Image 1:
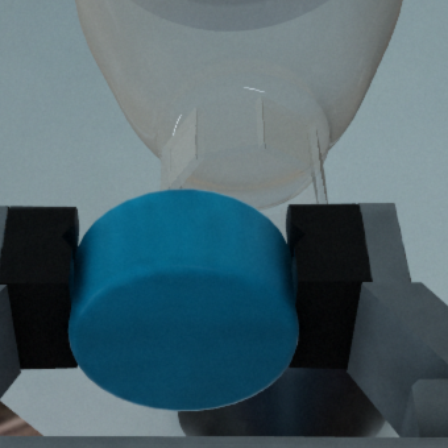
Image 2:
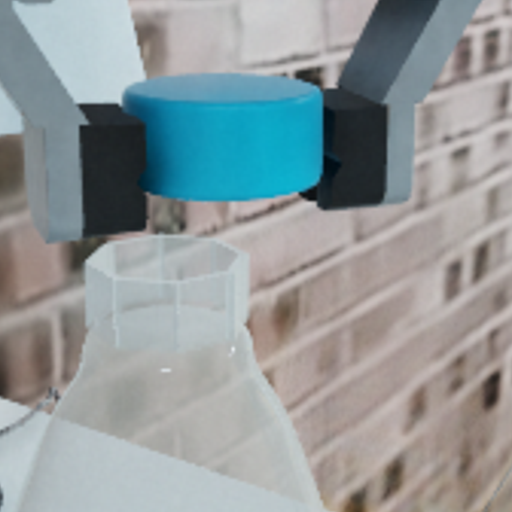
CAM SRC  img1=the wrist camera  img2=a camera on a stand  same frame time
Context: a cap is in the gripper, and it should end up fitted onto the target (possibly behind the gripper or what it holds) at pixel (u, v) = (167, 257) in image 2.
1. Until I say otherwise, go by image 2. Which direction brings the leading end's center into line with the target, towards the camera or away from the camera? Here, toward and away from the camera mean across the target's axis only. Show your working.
Image 2: leading end at (224, 179), target at (167, 257)
Image 1: leading end at (182, 265), target at (245, 209)
Let g be the gap along the axis, d the offset away from image 2's camera, and s the offset to the right in image 2
s ≈ 8.9 mm
In image 2 it looks 12.3 mm out along the axis: 0.95 g + 0.31 d - 0.01 s = 12.3
In image 1 it looks 7.5 mm out along the axis: 0.67 g + 0.69 d - 0.26 s = 7.5
Solving: g = 12.3 mm, d = 2.3 mm
=> towards

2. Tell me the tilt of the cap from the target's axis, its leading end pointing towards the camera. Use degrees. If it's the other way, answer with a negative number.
1
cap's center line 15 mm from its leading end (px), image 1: (182, 346)
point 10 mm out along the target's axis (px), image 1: (247, 256)
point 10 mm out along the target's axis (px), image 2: (167, 196)
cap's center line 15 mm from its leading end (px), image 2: (223, 86)
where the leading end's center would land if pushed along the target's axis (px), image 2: (224, 252)
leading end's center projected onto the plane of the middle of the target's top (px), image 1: (183, 207)

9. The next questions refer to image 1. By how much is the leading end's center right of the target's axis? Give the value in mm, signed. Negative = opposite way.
-9.2

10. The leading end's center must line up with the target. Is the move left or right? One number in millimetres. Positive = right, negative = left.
9.2
